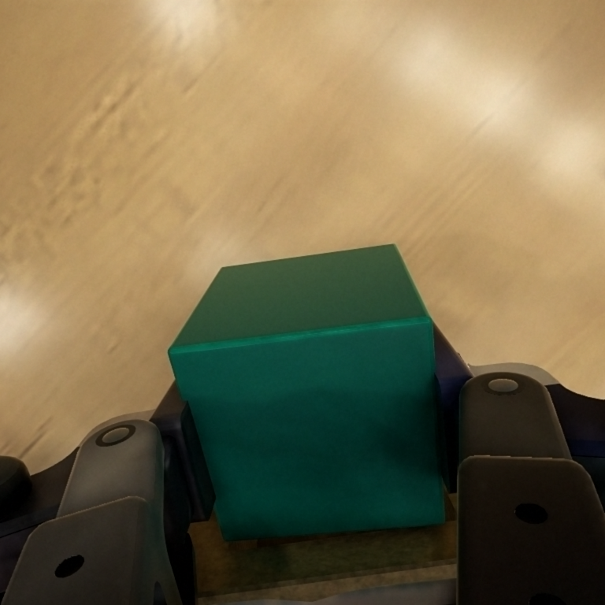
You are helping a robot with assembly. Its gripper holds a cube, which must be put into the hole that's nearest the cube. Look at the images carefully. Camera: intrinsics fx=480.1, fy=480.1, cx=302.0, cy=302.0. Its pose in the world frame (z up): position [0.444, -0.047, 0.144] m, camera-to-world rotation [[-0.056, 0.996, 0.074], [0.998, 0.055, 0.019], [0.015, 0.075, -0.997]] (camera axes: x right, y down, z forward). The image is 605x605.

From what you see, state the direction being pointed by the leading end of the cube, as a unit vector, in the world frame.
[0.93, 0.21, -0.30]
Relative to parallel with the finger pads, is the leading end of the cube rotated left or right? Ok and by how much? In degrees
0°
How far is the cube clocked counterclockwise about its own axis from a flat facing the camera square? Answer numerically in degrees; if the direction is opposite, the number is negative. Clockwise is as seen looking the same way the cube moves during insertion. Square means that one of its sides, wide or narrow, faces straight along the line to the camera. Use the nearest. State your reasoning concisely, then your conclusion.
Across its leading end, its midline runs from (241, 466) to (425, 449)
Square to the camera, that would run from (240, 472) to (422, 443)
So it's rolled about 6° clockwise
=> -6
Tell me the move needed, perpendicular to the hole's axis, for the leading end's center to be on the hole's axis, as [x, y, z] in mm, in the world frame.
[-0.5, 0.1, -2.1]
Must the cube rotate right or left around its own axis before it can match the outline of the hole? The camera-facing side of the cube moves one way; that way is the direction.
right
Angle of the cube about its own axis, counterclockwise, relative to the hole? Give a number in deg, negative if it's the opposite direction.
-6
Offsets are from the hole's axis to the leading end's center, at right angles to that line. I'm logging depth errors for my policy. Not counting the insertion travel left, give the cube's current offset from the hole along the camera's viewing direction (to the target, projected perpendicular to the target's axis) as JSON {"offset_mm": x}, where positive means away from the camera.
{"offset_mm": -2.1}
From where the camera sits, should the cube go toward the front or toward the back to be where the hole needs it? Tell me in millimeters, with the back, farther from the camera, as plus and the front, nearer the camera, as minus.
+2.1 mm
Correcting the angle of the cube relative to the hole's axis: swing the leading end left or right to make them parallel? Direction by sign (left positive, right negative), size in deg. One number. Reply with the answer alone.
+2
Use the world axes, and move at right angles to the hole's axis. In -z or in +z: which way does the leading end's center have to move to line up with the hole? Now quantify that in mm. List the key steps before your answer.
Move right ≈ 0.1 mm, along [-0.18, 0.98, 0.02]
Move away from the camera ≈ 2.1 mm, along [-0.20, -0.01, -0.98]
z: 0.1 × 0.02 + 2.1 × -0.98 = -2.1 mm
=> -z, 2.1 mm
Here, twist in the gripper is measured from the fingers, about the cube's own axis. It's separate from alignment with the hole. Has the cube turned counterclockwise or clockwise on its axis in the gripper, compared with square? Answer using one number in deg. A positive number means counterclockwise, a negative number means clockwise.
-2
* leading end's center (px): (331, 458)
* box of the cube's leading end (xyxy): [223, 396, 446, 543]
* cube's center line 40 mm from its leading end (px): (306, 306)
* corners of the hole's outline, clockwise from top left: (246, 427), (404, 406), (460, 520), (227, 551)
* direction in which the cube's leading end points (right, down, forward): [0.15, 0.92, 0.37]
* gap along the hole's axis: 3.5 mm
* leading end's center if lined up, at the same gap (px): (331, 453)
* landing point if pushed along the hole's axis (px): (333, 470)
